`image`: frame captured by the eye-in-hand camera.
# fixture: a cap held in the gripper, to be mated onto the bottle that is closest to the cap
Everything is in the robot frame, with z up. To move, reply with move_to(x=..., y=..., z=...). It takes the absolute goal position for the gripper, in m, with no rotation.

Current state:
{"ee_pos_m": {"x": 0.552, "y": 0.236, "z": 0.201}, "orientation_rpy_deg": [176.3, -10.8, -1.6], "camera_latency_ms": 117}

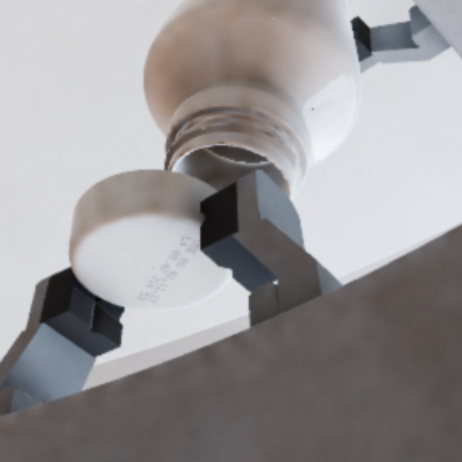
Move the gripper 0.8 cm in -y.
move_to(x=0.552, y=0.228, z=0.201)
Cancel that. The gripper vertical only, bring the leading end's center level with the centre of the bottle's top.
move_to(x=0.552, y=0.236, z=0.183)
